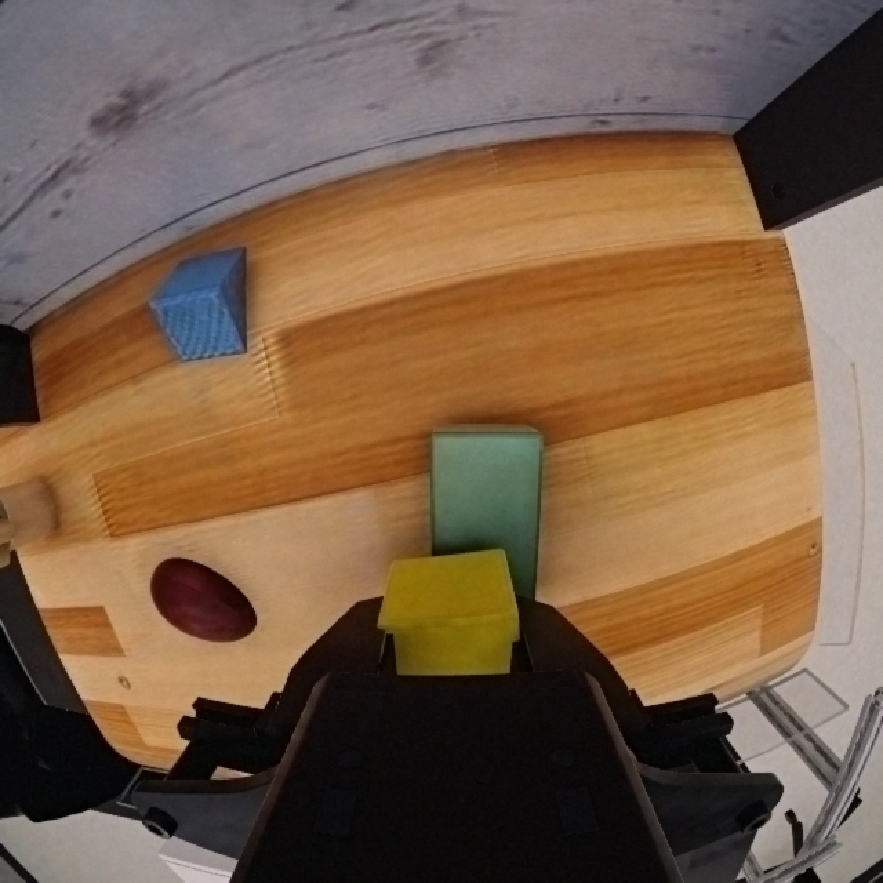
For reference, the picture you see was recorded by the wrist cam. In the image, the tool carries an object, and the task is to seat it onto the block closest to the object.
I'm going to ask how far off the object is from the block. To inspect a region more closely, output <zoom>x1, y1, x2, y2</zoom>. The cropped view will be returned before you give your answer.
<zoom>180, 350, 660, 830</zoom>
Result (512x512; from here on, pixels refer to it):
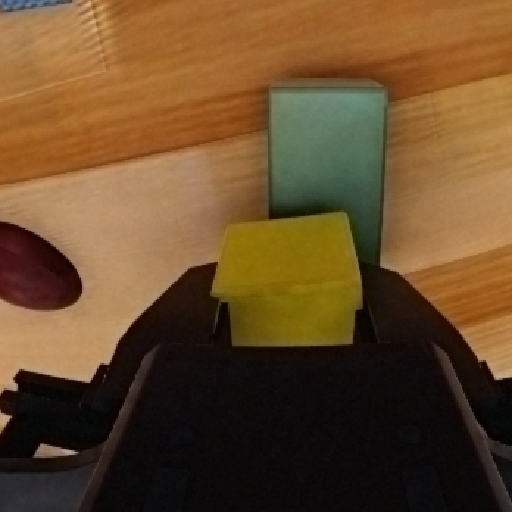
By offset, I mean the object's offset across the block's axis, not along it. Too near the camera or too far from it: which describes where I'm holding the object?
Too far from it.
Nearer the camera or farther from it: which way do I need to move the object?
Nearer the camera.
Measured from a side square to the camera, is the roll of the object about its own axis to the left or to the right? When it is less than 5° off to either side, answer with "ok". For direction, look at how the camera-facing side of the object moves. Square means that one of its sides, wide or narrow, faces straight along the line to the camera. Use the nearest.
Left
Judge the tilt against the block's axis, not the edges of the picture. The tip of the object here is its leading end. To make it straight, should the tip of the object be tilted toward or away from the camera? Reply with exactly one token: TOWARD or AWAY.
AWAY
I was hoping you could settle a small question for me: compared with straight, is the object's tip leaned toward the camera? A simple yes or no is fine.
Yes
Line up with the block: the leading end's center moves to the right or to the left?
Right
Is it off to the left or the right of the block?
left
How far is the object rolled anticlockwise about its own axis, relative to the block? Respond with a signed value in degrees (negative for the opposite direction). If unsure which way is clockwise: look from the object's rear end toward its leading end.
7
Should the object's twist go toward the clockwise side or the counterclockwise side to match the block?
clockwise
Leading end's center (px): (293, 266)
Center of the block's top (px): (326, 207)
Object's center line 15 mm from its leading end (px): (293, 302)
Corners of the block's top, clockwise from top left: (266, 87), (389, 87), (377, 307), (269, 309)
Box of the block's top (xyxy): [266, 87, 389, 309]
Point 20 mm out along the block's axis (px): (332, 238)
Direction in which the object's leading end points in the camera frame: [0.02, -0.25, 0.97]
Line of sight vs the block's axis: 20°
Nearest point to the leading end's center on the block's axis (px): (327, 213)
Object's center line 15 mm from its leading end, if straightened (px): (292, 295)
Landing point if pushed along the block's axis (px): (293, 258)
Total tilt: 8°
